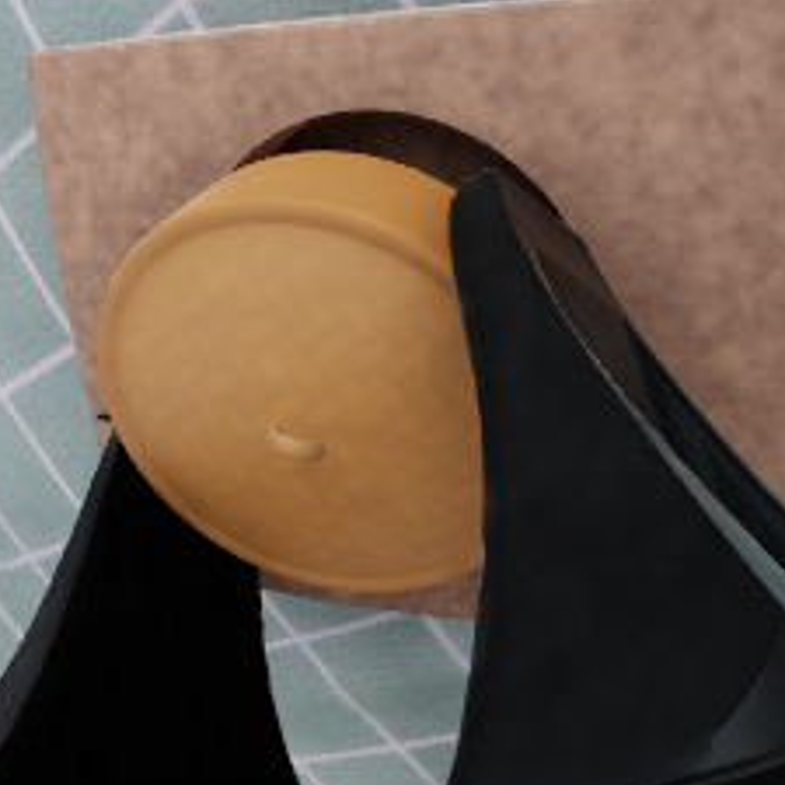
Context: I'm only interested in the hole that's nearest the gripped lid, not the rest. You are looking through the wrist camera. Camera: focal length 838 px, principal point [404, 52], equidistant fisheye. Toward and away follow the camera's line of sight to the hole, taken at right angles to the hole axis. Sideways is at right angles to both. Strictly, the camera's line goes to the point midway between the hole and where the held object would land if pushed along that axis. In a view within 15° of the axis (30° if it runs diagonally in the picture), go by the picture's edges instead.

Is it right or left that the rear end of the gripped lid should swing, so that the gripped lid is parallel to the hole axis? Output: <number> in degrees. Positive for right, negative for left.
-6
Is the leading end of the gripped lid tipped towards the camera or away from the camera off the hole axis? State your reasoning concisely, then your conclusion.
If it were straight, the gripped lid would be seen about 34° from end-on
It's seen about 36° from end-on
Its rear end leans 36 - 34 = 2° away from the camera, so its leading end points towards the camera
Answer: towards
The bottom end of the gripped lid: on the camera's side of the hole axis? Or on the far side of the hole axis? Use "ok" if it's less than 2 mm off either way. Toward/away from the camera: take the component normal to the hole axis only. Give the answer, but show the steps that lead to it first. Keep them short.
Leading end at [348, 355], hole at [380, 321]
Gap along the axis ≈ 6.3 mm
Pushed straight in, it lands at [363, 338]
Its miss has a component of 24.2 px away from the camera
Scale that way ≈ 5.74 px/mm
Offset = 24.2 / 5.74 = 4.2 mm
Answer: far side
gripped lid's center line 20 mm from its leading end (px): [300, 436]
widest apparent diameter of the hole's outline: 422 px
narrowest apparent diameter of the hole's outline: 366 px
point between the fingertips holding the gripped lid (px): [322, 338]
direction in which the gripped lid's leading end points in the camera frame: [0.24, -0.19, 0.95]
